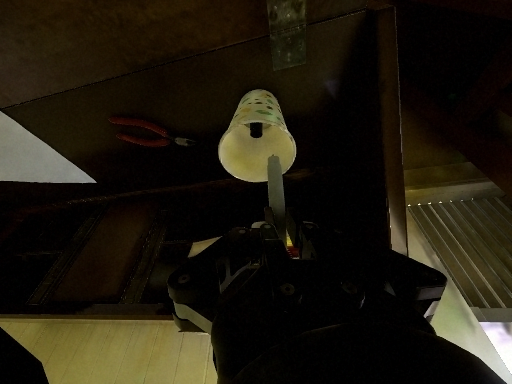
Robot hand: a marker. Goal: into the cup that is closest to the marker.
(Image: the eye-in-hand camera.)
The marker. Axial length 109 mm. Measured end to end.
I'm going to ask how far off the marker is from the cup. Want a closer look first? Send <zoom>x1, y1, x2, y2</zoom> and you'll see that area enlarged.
<zoom>170, 50, 350, 230</zoom>
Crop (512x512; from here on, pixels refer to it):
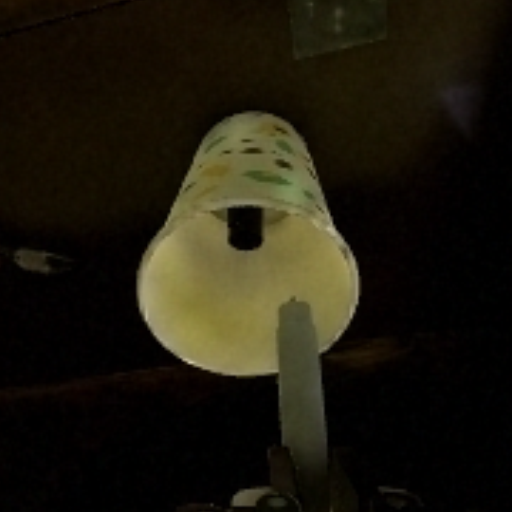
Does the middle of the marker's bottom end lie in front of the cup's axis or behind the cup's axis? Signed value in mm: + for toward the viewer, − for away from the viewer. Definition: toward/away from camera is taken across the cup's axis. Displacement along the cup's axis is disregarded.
1.9
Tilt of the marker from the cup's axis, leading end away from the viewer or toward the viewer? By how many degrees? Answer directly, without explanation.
Toward, 14.4°
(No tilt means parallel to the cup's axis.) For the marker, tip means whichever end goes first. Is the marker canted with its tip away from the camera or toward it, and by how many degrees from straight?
Tip toward the camera, 14.4°
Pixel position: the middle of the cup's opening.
x=248, y=302
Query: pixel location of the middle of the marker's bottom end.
x=293, y=297
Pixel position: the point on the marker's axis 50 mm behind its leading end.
x=301, y=412
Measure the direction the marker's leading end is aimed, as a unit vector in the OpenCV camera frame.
[-0.02, -0.91, 0.41]
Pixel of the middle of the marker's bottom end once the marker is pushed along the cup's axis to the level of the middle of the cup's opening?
x=293, y=297
